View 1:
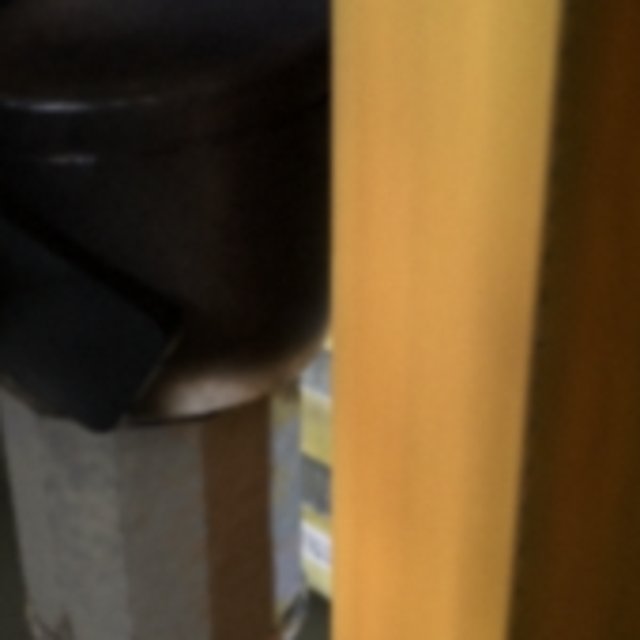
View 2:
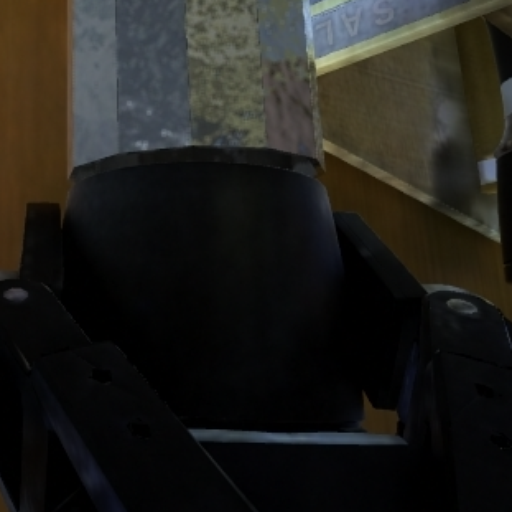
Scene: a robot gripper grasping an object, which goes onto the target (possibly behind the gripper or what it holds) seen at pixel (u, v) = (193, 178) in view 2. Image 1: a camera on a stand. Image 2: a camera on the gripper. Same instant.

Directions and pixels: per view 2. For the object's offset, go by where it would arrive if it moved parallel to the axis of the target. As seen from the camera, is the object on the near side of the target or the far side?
far
